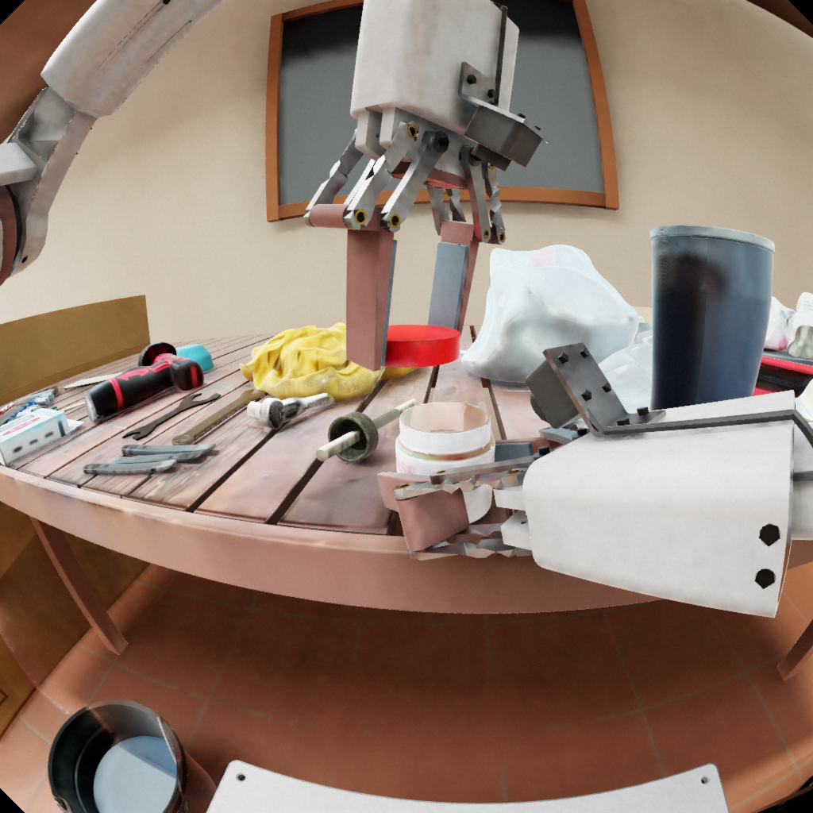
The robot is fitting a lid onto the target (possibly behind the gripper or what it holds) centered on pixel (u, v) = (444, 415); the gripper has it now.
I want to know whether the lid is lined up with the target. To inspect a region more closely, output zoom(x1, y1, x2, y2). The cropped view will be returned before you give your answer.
zoom(290, 260, 560, 530)
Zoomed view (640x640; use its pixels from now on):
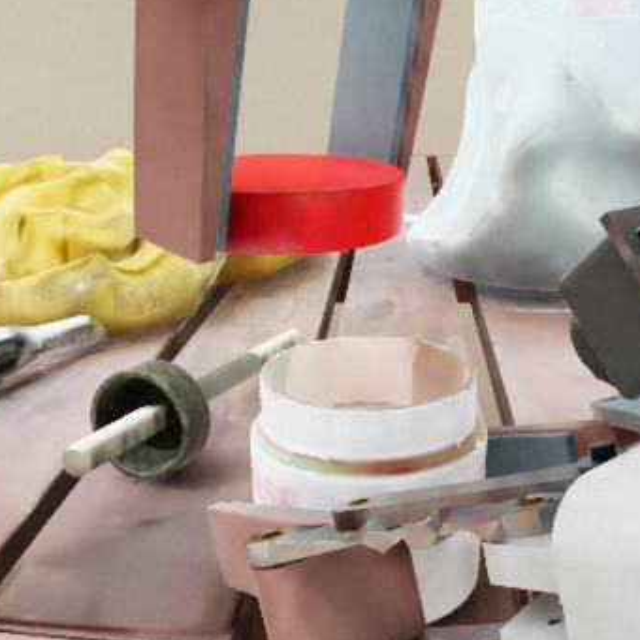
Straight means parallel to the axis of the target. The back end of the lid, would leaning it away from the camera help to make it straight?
Yes
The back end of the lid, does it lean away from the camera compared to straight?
No
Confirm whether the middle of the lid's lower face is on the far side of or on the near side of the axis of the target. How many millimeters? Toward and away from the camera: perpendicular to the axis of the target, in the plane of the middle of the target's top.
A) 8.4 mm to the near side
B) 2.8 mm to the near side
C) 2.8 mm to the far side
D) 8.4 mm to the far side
C
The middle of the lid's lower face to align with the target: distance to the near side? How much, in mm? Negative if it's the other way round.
2.8
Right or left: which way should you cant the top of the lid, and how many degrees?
Left, 2 degrees
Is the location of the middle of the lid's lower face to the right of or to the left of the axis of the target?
Left
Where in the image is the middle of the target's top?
[367, 368]
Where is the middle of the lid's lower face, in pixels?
[280, 224]
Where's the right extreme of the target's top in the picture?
[475, 365]
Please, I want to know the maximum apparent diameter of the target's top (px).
216 px
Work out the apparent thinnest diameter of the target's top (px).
75 px
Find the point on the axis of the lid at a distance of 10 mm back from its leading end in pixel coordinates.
[280, 181]
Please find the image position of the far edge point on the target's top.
[362, 334]
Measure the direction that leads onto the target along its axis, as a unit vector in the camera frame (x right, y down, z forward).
[0.05, 0.95, 0.32]
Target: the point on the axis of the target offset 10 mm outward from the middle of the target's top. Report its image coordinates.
[367, 328]
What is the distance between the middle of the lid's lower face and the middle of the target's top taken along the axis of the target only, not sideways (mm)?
34.5 mm
